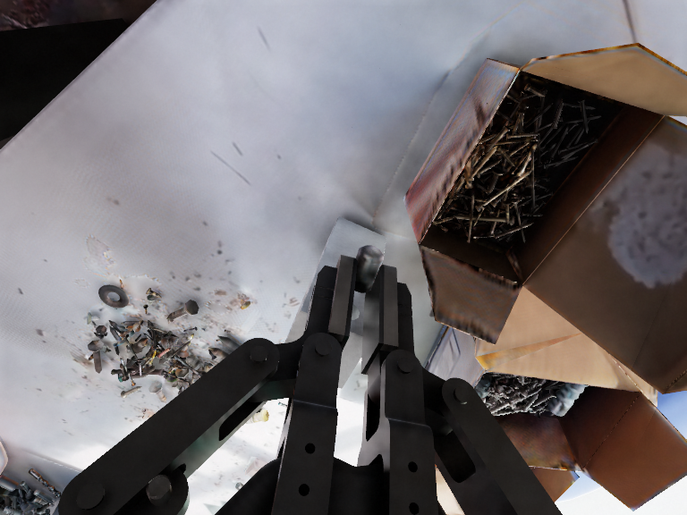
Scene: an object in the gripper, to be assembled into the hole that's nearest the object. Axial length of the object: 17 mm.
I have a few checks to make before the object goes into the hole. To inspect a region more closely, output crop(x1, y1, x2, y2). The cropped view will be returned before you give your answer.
crop(310, 240, 440, 370)
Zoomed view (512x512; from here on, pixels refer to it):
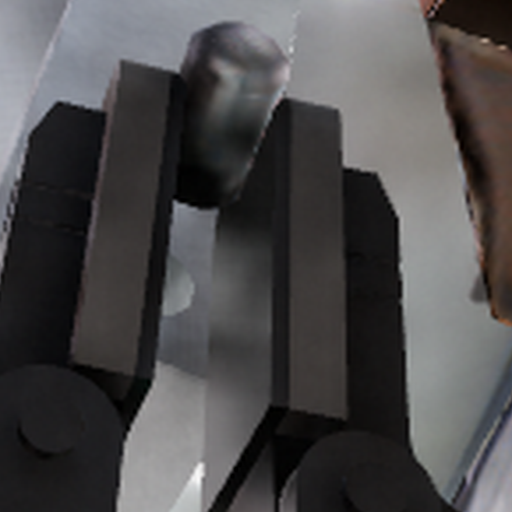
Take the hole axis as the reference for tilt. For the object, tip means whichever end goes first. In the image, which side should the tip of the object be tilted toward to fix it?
Left
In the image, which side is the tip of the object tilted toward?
Right
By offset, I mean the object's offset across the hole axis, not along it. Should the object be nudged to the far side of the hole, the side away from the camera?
Yes
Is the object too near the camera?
Yes
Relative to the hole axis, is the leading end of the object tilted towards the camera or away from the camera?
away
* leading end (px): (196, 174)
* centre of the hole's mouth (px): (140, 273)
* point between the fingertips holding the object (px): (199, 192)
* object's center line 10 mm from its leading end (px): (223, 101)
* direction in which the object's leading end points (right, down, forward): [-0.24, 0.76, 0.60]
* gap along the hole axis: 16.8 mm
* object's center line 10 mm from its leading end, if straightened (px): (236, 100)
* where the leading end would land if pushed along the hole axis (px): (134, 288)
